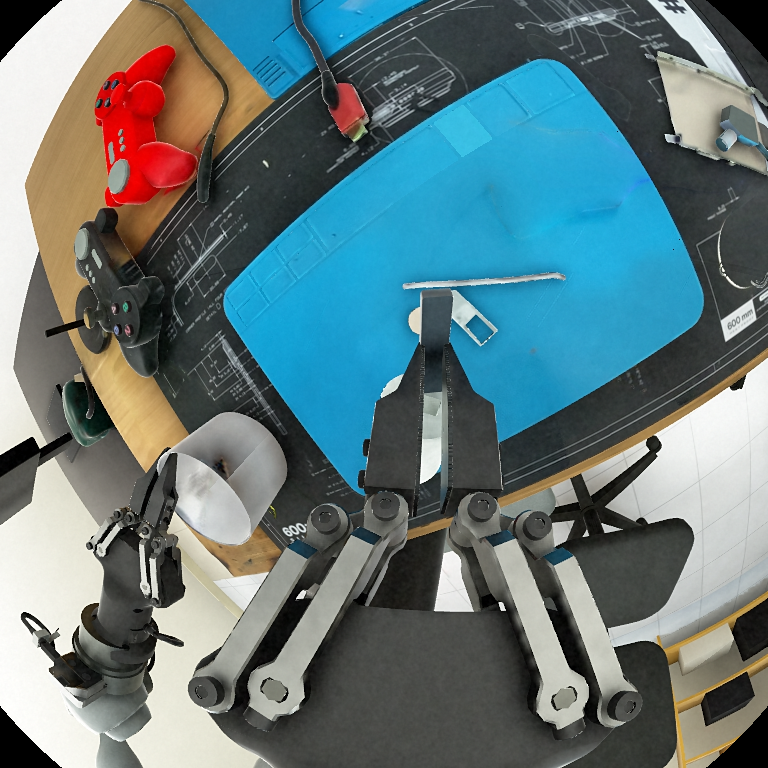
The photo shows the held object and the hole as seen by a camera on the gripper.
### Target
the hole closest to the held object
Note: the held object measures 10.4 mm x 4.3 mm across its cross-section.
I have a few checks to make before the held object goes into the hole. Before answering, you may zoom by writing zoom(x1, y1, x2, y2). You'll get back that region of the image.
zoom(370, 310, 490, 430)
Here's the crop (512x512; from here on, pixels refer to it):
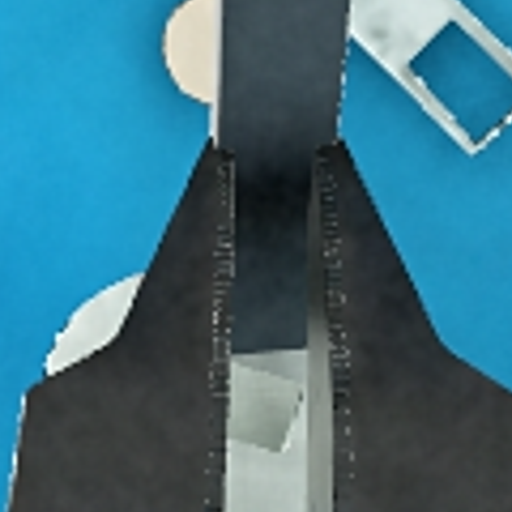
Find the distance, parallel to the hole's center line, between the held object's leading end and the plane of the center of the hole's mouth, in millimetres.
6.0 mm
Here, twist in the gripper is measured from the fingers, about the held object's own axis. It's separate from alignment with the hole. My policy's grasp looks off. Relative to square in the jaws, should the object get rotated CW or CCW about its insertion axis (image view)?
CW
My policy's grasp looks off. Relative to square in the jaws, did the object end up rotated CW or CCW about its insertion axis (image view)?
CCW
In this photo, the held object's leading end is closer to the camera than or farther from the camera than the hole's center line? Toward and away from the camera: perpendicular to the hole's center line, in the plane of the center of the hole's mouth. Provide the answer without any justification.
farther
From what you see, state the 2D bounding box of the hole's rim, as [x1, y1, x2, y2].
[136, 342, 305, 455]
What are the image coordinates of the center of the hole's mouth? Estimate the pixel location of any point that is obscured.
(222, 397)
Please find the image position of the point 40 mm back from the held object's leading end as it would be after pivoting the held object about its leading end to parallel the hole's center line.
(343, 18)
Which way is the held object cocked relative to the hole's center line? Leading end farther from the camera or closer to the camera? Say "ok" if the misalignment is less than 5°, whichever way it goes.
ok
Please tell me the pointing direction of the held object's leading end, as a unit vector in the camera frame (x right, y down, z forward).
[0.06, 0.61, 0.79]
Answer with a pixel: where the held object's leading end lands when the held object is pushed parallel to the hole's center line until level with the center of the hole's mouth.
(248, 374)
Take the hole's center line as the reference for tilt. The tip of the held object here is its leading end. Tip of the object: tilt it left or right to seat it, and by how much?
Left by 6.8°
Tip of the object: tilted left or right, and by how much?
Right by 6.8°
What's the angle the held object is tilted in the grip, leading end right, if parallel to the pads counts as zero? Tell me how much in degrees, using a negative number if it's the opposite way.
0.8
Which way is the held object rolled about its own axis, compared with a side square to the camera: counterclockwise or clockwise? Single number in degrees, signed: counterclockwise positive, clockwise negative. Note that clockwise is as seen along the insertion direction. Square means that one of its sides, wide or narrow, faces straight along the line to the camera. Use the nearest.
10.7
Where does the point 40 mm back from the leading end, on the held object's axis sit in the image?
(278, 22)
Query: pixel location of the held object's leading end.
(258, 337)
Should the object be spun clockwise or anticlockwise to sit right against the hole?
clockwise
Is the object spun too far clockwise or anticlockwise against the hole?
anticlockwise
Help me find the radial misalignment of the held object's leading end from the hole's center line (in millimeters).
4.1 mm
